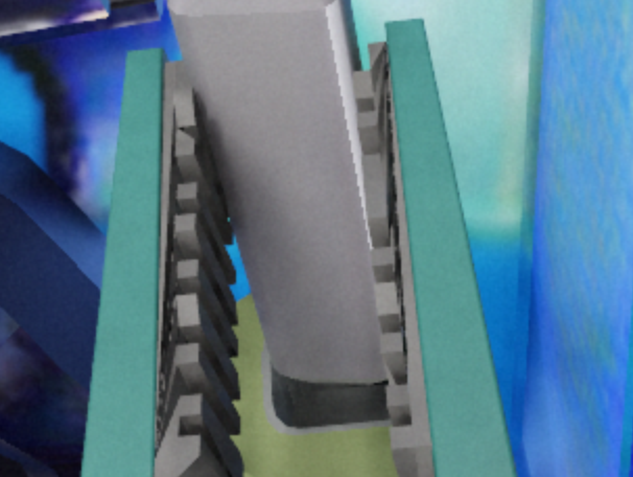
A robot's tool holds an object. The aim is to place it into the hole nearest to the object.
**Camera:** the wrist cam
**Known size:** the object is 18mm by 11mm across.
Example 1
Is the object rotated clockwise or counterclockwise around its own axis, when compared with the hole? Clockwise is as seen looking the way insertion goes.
Clockwise
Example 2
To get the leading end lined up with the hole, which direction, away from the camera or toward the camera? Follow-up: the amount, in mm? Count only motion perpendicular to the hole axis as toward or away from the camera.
Toward, 0.4 mm
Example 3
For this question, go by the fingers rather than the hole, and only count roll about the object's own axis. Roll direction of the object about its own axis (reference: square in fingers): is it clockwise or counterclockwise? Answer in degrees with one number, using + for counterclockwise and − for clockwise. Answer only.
-6
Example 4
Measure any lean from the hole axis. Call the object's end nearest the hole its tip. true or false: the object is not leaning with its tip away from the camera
true
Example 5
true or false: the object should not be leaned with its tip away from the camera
false
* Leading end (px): (342,356)
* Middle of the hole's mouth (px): (348,370)
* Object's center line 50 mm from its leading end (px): (286,114)
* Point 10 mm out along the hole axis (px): (339,336)
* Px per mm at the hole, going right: 7.2
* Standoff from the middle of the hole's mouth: 3.8 mm
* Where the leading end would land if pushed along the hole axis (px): (345,368)
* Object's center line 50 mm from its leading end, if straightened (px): (288,147)
